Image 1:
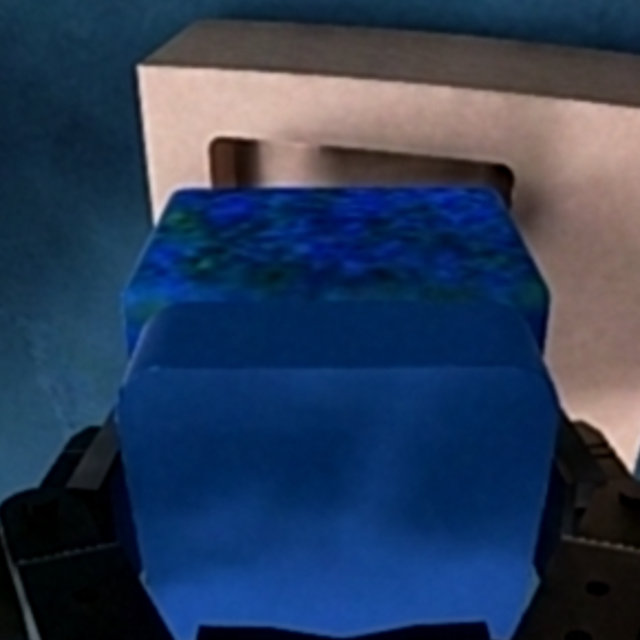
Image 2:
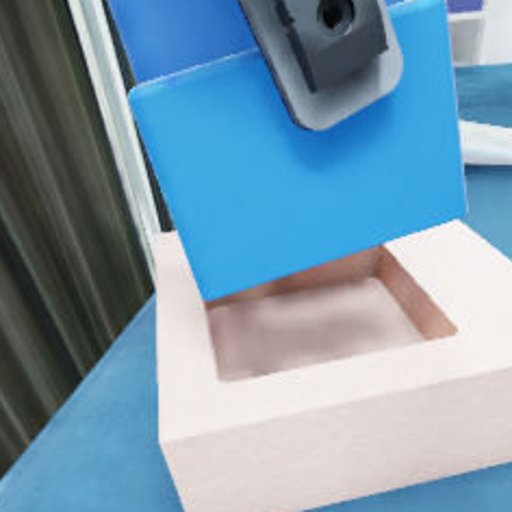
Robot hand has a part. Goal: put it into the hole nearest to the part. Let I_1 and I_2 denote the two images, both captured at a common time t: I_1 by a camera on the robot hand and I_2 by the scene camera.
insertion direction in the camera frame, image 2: [0.10, 0.76, 0.64]
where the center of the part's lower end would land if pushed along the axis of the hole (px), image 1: [354, 282]
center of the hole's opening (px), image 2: [311, 297]
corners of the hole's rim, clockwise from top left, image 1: [207, 135], [516, 164], [484, 410], [227, 373]
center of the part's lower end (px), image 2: [308, 235]
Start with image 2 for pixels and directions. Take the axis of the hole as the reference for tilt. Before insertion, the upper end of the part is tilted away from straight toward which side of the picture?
Left
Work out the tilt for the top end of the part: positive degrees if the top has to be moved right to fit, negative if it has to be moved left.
+10°
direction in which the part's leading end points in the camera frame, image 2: [0.27, 0.85, 0.46]
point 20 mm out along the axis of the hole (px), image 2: [306, 235]
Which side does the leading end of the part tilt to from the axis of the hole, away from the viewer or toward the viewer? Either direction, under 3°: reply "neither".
toward
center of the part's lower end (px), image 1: [335, 334]
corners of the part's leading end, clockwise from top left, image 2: [195, 249], [376, 190], [474, 214], [202, 304]
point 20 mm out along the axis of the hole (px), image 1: [335, 333]
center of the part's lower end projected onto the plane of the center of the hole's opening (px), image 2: [312, 297]
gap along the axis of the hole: 20.0 mm
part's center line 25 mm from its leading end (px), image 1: [336, 403]
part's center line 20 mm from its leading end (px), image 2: [289, 160]
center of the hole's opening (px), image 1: [355, 281]
